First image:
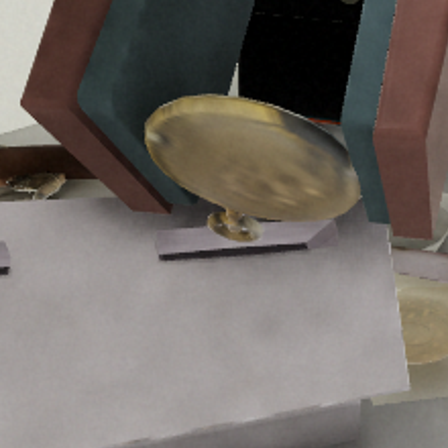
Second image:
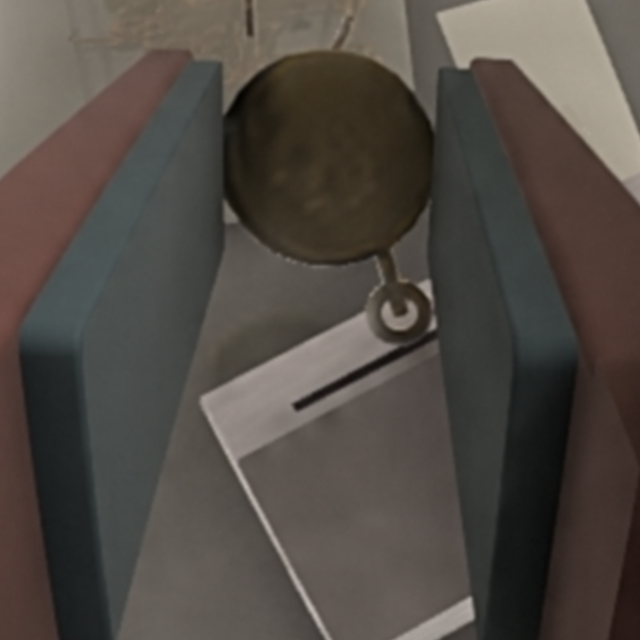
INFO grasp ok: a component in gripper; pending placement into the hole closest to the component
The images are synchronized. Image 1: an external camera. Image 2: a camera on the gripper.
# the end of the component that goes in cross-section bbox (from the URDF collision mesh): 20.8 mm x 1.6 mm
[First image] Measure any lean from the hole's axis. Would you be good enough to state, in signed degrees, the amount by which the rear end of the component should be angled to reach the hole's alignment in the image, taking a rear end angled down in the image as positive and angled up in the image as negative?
+9°
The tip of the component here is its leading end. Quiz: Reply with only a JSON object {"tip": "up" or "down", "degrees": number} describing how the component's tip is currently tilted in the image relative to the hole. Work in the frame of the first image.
{"tip": "down", "degrees": 9}
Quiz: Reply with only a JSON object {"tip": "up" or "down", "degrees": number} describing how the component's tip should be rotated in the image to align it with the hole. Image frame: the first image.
{"tip": "up", "degrees": 9}
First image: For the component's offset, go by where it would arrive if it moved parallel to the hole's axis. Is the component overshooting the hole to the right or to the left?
left
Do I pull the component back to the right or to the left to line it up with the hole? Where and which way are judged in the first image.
right
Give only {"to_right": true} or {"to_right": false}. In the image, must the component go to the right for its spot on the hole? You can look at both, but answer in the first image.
{"to_right": true}
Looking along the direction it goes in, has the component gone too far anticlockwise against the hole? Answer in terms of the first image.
No
